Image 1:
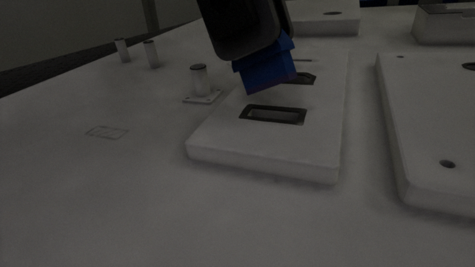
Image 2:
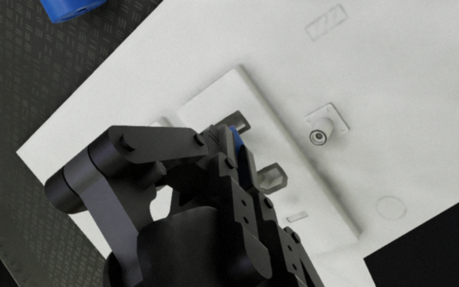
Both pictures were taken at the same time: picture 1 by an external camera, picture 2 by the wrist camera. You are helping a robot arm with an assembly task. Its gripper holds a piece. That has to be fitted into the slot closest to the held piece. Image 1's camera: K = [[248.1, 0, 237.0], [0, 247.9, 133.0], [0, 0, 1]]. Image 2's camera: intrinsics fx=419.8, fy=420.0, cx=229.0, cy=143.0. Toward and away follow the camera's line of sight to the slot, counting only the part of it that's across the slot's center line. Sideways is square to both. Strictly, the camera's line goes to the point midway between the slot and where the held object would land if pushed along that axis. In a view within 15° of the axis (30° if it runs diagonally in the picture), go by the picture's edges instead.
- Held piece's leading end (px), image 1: (271, 87)
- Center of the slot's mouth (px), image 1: (272, 113)
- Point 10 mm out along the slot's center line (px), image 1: (272, 89)
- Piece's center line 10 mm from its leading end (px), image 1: (262, 60)
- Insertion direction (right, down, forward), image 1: [0.10, 0.83, 0.55]
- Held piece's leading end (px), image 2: (221, 136)
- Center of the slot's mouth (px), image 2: (229, 128)
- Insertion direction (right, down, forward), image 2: [0.42, -0.46, 0.78]
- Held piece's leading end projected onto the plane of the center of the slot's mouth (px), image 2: (229, 128)
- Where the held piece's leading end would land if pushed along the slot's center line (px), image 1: (272, 113)
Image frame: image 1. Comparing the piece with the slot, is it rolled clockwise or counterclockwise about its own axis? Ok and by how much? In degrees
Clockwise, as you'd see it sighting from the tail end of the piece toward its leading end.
12.5 degrees clockwise
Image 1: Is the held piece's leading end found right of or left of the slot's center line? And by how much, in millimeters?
0 mm
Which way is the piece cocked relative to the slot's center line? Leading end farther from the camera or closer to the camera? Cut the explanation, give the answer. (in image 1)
Closer
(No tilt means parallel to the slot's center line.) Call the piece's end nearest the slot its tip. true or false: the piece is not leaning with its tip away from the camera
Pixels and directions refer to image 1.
true
